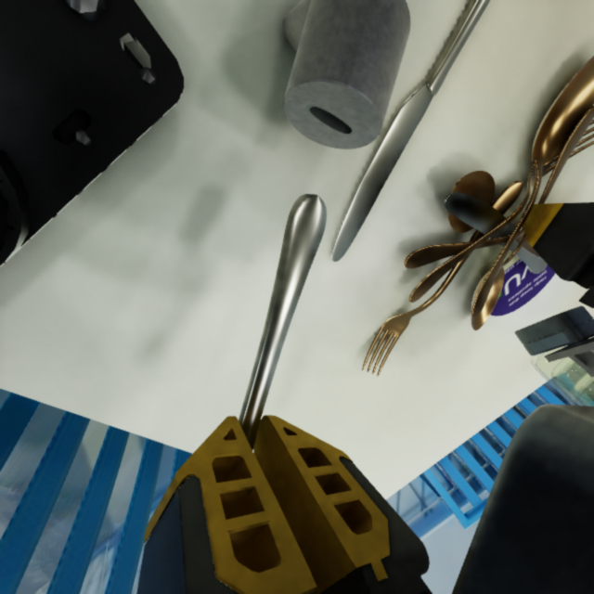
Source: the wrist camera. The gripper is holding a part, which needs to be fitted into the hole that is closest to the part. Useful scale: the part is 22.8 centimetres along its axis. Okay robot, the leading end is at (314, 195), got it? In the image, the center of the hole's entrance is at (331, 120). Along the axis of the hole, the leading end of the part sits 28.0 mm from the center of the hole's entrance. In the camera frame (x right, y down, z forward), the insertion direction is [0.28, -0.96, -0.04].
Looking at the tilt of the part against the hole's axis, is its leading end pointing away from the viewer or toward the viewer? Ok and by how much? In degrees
Away, 1.0 deg
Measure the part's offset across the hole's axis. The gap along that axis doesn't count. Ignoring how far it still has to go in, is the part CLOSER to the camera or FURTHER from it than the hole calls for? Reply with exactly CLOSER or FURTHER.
FURTHER
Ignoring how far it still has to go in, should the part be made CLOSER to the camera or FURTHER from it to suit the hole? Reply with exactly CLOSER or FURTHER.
CLOSER
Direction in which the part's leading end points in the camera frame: [0.27, -0.96, -0.02]
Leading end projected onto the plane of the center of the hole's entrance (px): (334, 128)
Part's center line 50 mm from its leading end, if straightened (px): (281, 312)
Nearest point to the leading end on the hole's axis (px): (311, 190)
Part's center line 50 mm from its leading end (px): (281, 312)
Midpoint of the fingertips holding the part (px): (245, 420)
